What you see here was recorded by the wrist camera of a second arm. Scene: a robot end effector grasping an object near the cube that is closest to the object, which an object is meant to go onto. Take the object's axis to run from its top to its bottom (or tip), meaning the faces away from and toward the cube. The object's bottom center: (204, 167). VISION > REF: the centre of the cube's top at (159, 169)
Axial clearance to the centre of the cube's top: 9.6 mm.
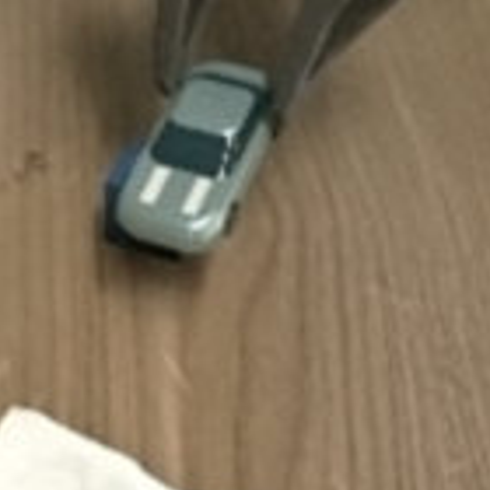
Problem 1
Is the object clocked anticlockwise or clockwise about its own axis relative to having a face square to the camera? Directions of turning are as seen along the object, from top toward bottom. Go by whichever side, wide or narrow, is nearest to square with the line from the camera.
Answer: clockwise

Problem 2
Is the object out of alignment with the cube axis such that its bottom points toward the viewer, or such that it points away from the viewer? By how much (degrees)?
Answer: away, 12 degrees

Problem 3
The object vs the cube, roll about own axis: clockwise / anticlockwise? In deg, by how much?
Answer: clockwise, 1 degree

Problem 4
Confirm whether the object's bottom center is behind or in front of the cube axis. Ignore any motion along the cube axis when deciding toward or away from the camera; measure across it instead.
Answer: in front

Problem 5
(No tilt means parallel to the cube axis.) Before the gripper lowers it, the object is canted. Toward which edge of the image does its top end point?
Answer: Left

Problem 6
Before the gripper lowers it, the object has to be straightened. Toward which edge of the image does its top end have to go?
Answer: Right
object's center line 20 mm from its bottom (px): (203, 121)
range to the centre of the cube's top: 40.6 cm
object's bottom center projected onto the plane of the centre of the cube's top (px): (201, 192)
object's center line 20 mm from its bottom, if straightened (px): (209, 112)
